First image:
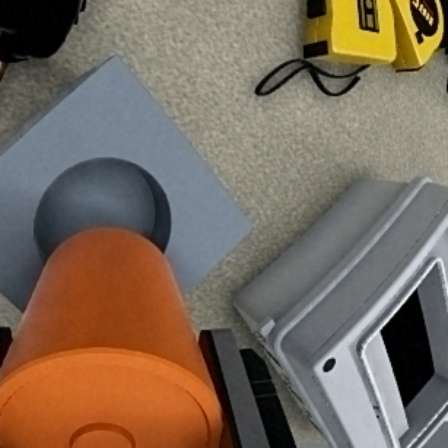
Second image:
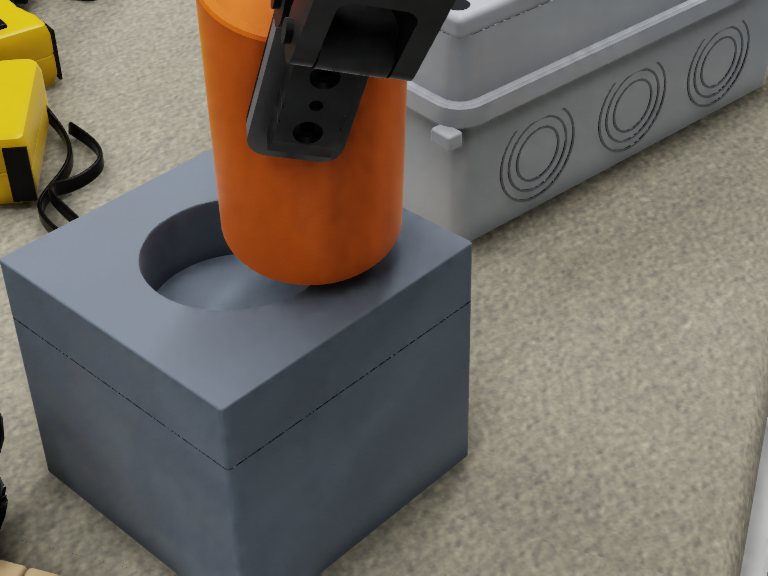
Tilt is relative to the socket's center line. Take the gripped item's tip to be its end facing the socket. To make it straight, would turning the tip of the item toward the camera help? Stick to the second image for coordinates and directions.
Yes
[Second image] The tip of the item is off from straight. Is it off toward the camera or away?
away
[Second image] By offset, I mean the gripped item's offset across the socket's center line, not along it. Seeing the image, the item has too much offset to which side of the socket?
The right
